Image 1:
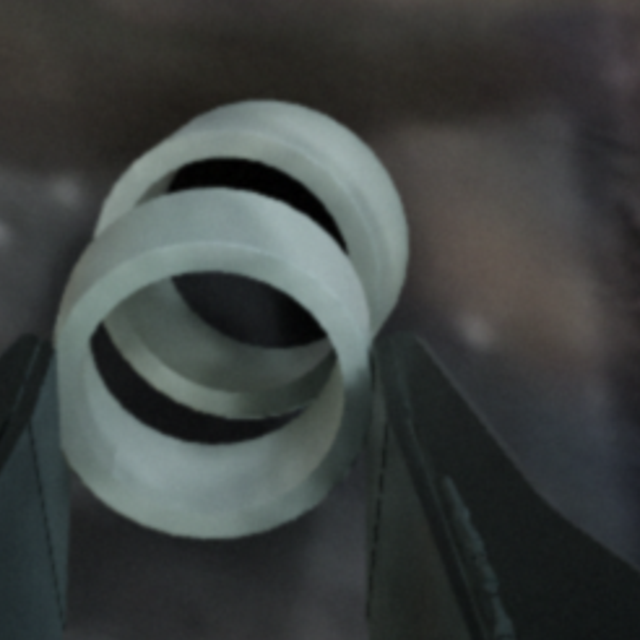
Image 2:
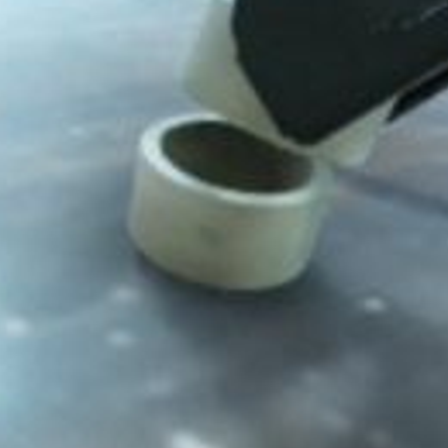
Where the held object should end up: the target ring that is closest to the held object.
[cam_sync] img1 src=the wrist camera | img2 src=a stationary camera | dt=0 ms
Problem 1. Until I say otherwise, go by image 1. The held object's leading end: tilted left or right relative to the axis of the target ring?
Left
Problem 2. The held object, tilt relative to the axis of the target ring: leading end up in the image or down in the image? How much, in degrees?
Up, 7 degrees
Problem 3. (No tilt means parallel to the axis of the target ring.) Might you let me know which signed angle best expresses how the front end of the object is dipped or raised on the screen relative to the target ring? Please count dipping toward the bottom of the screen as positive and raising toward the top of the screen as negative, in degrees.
-7°
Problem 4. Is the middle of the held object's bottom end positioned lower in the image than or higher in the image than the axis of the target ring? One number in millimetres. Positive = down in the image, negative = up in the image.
+2.5
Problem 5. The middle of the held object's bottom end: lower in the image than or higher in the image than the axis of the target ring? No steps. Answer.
Lower
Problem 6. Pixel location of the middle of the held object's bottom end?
(214, 331)
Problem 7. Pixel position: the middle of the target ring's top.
(232, 276)
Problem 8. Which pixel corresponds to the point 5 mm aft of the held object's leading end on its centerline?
(212, 363)
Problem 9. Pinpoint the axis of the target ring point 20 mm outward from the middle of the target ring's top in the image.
(147, 363)
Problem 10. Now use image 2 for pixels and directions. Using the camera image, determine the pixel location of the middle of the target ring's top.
(237, 154)
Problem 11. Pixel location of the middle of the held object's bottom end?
(269, 118)
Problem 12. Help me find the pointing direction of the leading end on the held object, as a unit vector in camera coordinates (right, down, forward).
[-0.38, 0.85, 0.38]
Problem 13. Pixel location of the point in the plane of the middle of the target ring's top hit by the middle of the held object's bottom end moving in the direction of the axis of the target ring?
(258, 162)
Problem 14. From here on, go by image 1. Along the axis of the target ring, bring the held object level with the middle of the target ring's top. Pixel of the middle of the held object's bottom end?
(234, 310)
